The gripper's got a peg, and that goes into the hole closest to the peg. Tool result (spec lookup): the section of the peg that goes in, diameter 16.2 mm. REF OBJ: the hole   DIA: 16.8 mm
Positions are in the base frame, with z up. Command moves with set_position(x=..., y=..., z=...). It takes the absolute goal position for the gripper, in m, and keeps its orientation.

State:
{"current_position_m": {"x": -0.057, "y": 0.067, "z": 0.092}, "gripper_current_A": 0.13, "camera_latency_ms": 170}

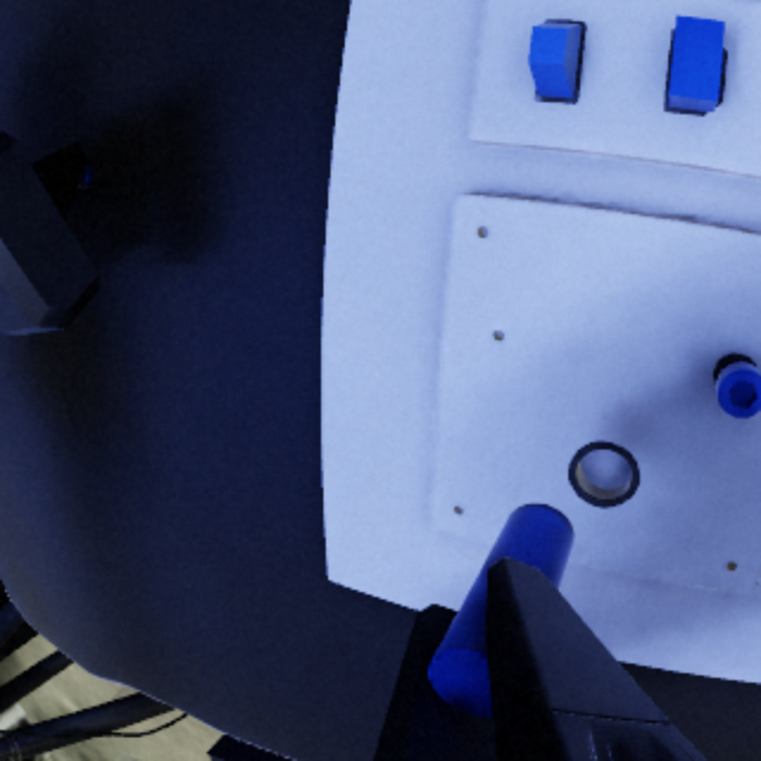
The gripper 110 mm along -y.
set_position(x=-0.057, y=-0.043, z=0.092)
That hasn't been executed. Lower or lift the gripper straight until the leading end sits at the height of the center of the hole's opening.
set_position(x=-0.057, y=0.067, z=0.046)
